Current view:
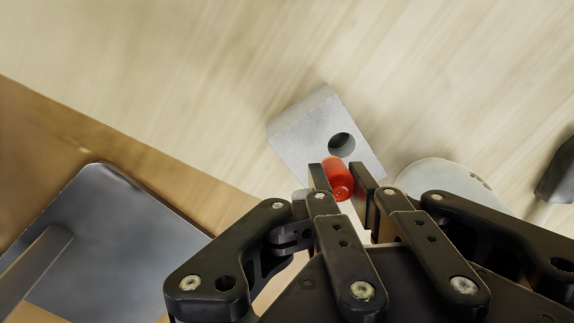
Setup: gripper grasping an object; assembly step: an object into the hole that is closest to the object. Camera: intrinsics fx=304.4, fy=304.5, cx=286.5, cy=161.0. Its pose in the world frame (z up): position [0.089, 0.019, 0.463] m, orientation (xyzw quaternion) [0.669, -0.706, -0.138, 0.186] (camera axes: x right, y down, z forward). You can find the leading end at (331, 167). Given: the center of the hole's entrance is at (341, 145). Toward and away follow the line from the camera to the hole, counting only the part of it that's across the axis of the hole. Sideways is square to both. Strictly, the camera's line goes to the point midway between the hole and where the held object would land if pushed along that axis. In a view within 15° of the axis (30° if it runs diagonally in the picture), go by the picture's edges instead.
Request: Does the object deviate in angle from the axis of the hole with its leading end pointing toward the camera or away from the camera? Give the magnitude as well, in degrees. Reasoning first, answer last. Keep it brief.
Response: If it were straight, the object would be seen about 30° from end-on
It's seen about 31° from end-on
Its rear end leans 31 - 30 = 1° away from the camera, so its leading end points toward the camera
Answer: toward, 1°
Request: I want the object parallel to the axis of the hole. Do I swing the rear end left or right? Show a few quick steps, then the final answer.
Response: Leading end at (331, 167)
20 mm back along its center line: (337, 184)
If it were straight, that would be at (339, 183)
The difference has a component of 2.1 px left
At about 1.82 px/mm, that's 2.1 / 1.82 = 1.2 mm
Its rear end leans asin(1.2 / 20) = 3° that way, so its leading end points right
Answer: right
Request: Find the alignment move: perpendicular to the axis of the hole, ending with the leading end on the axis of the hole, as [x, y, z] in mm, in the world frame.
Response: [3.2, -11.7, 0.0]
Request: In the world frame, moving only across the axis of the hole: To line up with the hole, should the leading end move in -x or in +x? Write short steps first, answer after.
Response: Move right ≈ 11.9 mm, along [0.45, -0.89, 0.00]
Move away from the camera ≈ 2.4 mm, along [-0.89, -0.45, 0.00]
x: 11.9 × 0.45 + 2.4 × -0.89 = 3.2 mm
Answer: +x
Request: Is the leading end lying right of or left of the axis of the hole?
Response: left
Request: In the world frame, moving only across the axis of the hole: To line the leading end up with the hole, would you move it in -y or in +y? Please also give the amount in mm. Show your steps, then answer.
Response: Move right ≈ 11.9 mm, along [0.45, -0.89, 0.00]
Move away from the camera ≈ 2.4 mm, along [-0.89, -0.45, 0.00]
y: 11.9 × -0.89 + 2.4 × -0.45 = -11.7 mm
Answer: -y, 11.7 mm
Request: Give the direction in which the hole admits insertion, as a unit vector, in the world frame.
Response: [0.00, 0.00, -1.00]
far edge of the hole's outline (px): (347, 156)
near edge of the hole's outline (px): (335, 134)
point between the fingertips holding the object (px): (334, 178)
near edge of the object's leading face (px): (326, 157)
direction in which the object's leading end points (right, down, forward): [-0.03, -0.47, 0.88]
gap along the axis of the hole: 23.8 mm
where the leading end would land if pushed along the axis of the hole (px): (324, 150)
